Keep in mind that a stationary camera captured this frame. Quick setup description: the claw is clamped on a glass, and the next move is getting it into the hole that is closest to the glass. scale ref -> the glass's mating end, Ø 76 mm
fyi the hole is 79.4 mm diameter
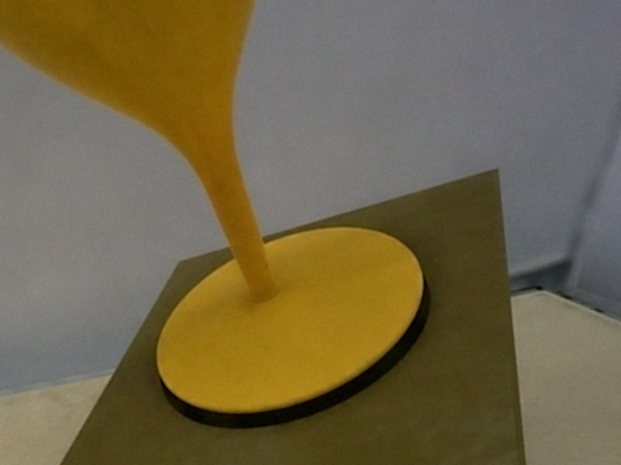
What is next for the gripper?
Swing the glass's rear end 4 deg away from the camera, pivoting on its leading end. Then push it straight in.
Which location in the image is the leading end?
(273, 315)
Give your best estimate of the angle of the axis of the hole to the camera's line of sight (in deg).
56 deg
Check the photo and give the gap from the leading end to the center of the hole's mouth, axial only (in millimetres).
4 mm
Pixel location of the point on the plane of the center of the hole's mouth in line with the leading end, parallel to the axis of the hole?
(278, 326)
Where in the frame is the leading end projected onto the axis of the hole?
(272, 316)
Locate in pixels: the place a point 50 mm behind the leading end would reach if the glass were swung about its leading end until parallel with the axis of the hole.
(206, 147)
